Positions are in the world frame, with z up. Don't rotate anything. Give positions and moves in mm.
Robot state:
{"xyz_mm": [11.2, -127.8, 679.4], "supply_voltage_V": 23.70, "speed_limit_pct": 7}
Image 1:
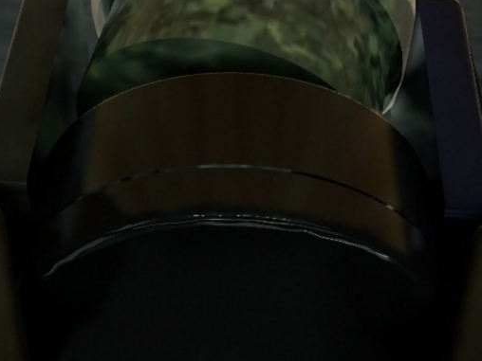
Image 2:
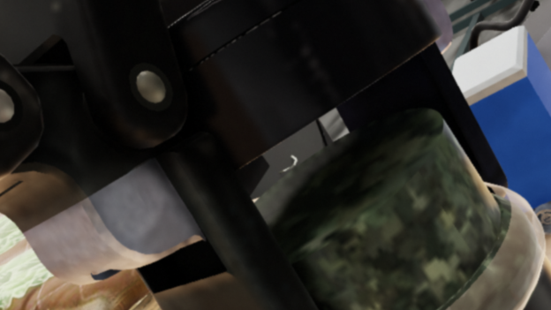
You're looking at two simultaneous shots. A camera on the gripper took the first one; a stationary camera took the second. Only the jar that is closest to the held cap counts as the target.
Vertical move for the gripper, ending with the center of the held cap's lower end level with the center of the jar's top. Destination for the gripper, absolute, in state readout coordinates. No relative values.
[11.2, -127.8, 669.6]
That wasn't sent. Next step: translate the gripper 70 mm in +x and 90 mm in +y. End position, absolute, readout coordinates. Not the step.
[81.2, -37.8, 679.4]
